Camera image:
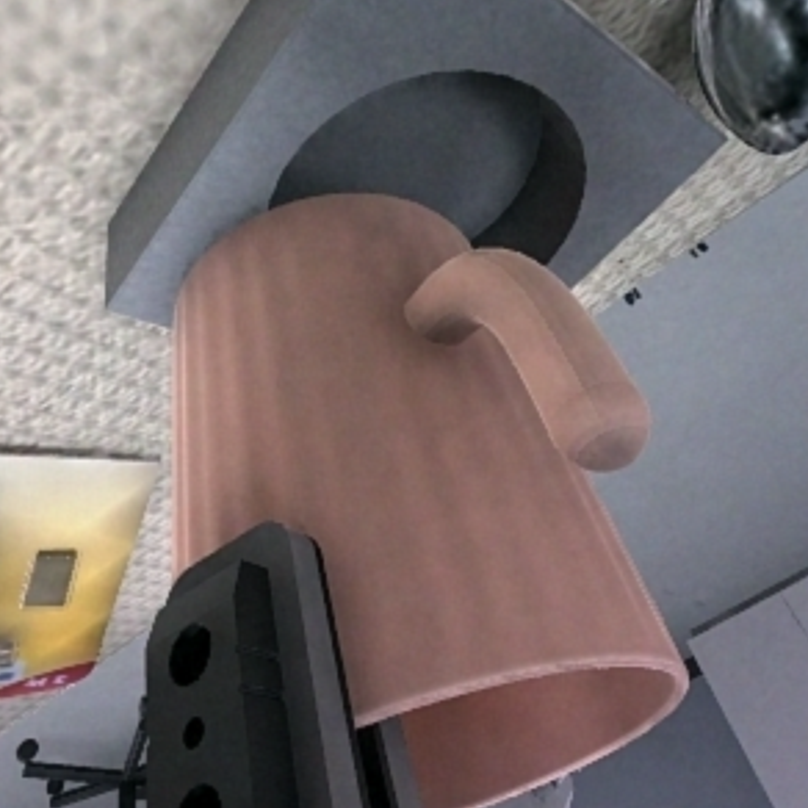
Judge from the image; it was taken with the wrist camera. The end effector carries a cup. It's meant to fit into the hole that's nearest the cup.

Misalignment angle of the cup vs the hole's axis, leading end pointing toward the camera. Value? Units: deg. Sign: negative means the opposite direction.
1
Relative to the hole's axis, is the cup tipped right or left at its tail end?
Left
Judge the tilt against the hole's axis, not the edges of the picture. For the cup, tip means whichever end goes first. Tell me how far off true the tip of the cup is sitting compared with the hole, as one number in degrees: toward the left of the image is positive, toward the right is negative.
-2°
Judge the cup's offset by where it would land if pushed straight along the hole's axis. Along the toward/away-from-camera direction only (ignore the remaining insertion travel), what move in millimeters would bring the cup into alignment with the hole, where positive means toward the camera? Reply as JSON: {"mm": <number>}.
{"mm": 15}
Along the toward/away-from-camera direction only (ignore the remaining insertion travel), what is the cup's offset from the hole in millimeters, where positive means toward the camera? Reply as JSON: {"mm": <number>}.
{"mm": -15}
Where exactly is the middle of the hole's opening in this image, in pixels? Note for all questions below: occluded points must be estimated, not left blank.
x=431, y=223
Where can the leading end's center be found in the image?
x=332, y=310
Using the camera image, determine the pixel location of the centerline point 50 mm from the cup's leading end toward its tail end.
x=376, y=494
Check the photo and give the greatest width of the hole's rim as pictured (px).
338 px
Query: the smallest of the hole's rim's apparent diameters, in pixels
247 px
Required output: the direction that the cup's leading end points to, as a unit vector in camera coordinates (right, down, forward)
[-0.23, -0.67, 0.70]
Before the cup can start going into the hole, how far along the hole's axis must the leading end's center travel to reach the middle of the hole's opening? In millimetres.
1 mm
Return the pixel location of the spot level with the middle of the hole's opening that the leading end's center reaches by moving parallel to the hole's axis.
x=331, y=307
